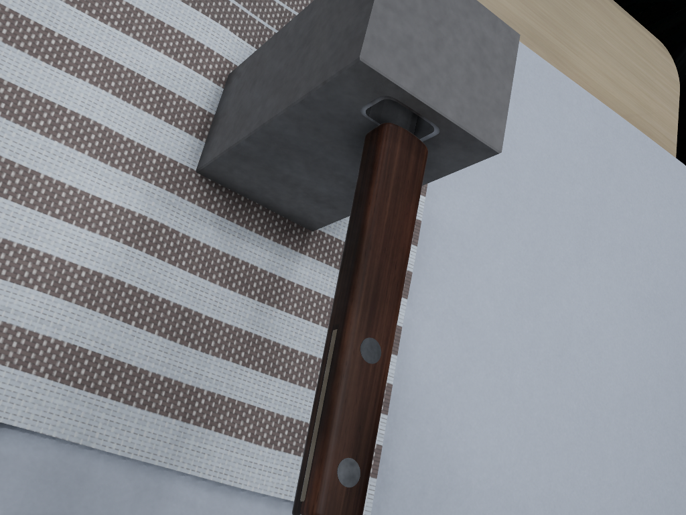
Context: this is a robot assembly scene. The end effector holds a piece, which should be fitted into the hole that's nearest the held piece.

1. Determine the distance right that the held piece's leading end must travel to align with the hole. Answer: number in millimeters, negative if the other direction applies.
-0.4
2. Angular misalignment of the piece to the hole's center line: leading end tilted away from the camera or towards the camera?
away
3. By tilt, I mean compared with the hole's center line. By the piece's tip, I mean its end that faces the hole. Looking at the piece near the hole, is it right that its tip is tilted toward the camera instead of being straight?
No
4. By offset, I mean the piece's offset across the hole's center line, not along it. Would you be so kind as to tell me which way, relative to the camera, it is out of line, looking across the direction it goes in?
Away from the camera
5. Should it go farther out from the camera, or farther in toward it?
Farther in toward the camera, 2.5 mm.
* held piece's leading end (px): [398, 136]
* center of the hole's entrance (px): [400, 120]
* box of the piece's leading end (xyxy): [369, 117, 426, 154]
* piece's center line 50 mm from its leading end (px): [365, 309]
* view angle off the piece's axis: 54 deg
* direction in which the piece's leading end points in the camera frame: [0.19, -0.88, 0.45]
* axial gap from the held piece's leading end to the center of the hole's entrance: 3.3 mm
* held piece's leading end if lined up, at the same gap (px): [397, 131]
